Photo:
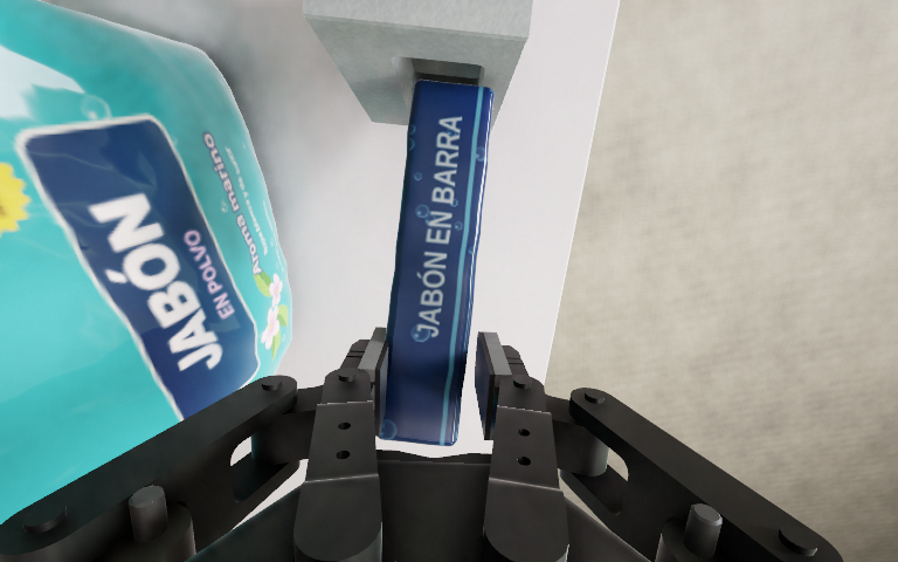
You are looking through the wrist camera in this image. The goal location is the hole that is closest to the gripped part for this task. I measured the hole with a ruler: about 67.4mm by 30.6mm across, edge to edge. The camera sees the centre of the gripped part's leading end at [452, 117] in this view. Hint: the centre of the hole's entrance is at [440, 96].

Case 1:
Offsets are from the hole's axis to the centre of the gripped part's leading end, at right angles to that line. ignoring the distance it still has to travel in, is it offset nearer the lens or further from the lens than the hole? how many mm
further from the lens, 7.4 mm

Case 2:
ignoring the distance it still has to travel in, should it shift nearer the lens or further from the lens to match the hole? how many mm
nearer the lens, 7.4 mm

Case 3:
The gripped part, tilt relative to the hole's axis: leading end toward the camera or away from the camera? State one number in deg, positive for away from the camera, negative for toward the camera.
+6

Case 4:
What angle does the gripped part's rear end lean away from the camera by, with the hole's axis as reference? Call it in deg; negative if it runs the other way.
-6

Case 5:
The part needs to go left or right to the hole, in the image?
Left

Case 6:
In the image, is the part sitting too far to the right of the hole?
Yes

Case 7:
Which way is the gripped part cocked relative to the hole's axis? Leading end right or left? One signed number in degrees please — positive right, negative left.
+1
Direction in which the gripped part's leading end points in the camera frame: [0.11, -0.99, 0.01]
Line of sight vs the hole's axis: 72 degrees
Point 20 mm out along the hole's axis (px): [435, 149]
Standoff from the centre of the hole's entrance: 0.50 cm
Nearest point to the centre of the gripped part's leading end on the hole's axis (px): [439, 110]
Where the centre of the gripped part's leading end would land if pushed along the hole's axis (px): [453, 104]
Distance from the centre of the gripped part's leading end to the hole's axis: 0.91 cm
